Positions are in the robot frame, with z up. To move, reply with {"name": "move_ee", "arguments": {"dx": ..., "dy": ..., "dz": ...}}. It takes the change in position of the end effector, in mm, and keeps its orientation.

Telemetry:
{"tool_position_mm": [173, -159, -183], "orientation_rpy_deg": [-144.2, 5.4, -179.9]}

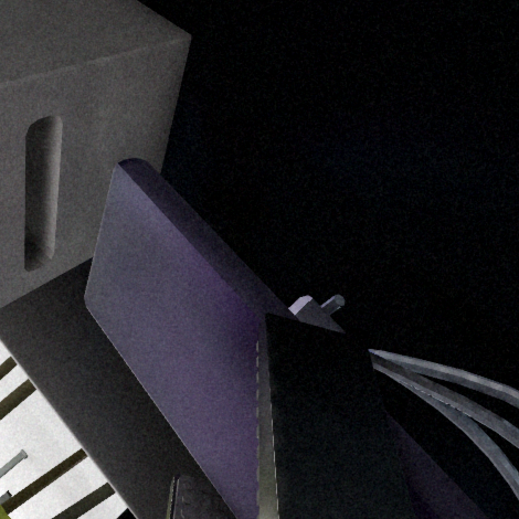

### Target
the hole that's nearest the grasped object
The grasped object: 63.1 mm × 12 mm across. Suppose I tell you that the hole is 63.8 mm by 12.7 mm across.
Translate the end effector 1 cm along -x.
{"name": "move_ee", "arguments": {"dx": -10, "dy": 0, "dz": 0}}
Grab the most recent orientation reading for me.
[-144.2, 5.4, -179.9]
